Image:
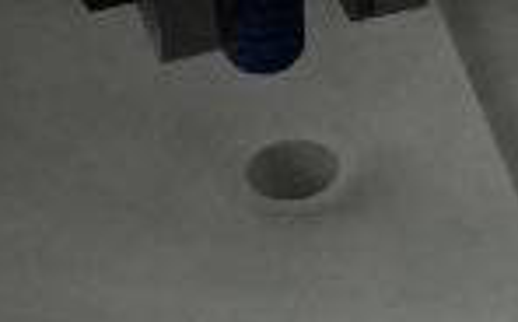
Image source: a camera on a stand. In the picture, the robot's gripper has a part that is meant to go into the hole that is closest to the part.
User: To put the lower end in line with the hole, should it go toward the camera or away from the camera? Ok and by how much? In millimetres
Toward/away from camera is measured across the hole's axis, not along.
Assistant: away, 5.3 mm
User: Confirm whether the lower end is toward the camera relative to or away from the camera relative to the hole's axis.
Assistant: toward
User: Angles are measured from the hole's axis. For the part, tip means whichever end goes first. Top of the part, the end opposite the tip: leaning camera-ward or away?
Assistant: Camera-ward
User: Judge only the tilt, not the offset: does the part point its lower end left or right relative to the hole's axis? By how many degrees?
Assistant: left, 3°
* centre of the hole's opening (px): [292, 168]
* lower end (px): [264, 42]
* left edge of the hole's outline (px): [247, 174]
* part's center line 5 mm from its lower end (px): [261, 10]
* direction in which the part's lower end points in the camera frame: [-0.09, 0.45, 0.89]
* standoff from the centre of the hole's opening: 20.2 mm
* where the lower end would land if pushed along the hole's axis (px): [288, 204]
